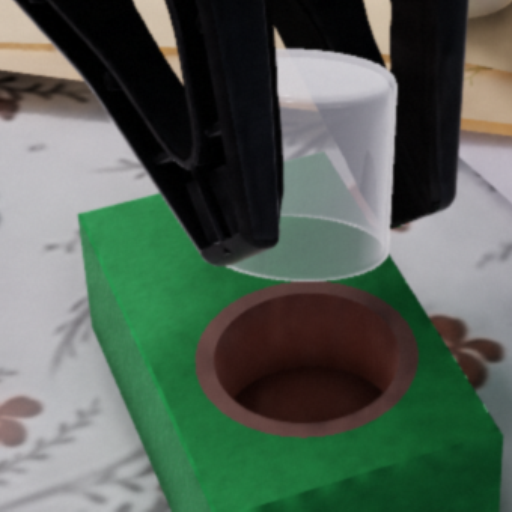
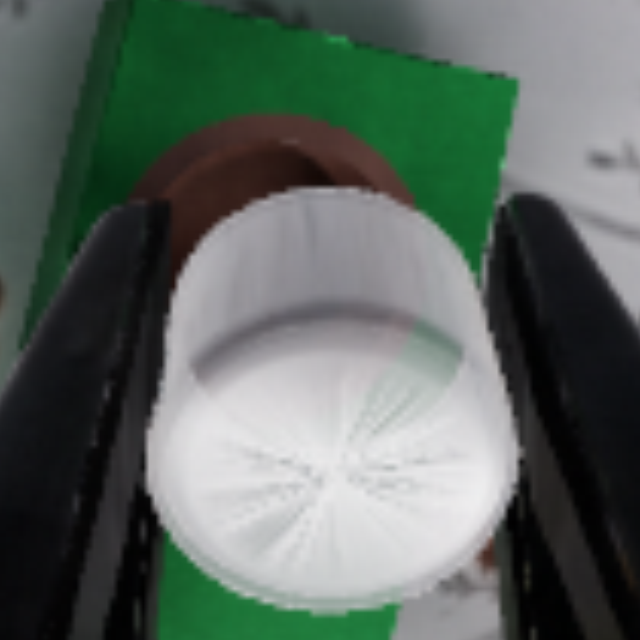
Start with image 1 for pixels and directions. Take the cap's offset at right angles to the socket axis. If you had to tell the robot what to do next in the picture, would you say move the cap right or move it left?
I'd say move it right.

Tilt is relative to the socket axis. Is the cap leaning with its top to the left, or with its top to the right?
Top to the right

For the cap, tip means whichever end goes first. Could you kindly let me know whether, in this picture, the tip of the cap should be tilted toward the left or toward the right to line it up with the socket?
The tip should be tilted toward the right.

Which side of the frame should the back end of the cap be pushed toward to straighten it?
Left

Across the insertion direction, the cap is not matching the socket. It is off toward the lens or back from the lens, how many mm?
Back from the lens, 2.0 mm.

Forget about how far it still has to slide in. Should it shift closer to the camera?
Yes

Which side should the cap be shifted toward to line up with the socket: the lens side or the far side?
the lens side

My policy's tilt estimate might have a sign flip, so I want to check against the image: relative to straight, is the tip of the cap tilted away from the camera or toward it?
The tip is tilted toward the camera.

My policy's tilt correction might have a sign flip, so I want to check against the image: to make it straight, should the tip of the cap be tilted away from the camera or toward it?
The tip should be tilted away from the camera.

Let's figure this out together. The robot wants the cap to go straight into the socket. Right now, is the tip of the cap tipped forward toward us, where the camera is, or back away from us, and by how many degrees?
Forward toward us, 20 degrees.
